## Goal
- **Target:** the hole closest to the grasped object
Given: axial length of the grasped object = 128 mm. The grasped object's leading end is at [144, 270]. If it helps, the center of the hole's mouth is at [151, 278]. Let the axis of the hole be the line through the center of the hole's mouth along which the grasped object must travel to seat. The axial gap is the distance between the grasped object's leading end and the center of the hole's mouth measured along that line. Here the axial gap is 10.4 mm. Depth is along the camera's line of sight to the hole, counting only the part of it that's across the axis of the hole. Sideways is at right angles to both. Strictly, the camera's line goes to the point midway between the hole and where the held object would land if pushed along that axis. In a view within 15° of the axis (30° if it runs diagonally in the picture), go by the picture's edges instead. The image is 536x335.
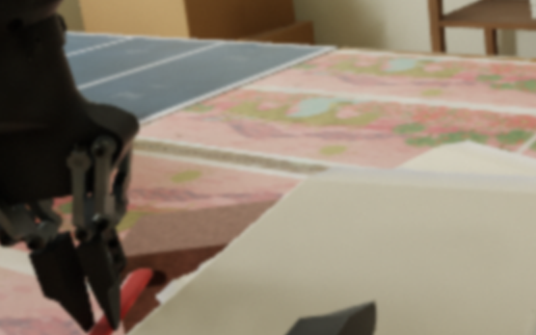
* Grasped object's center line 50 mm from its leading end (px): [112, 315]
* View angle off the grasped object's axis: 34°
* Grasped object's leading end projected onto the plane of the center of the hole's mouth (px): [149, 262]
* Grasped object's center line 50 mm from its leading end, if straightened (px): [114, 315]

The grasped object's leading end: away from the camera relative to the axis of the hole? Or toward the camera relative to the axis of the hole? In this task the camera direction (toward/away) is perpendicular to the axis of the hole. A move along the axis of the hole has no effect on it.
Toward

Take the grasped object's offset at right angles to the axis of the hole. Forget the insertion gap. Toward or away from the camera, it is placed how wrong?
Too much toward the camera
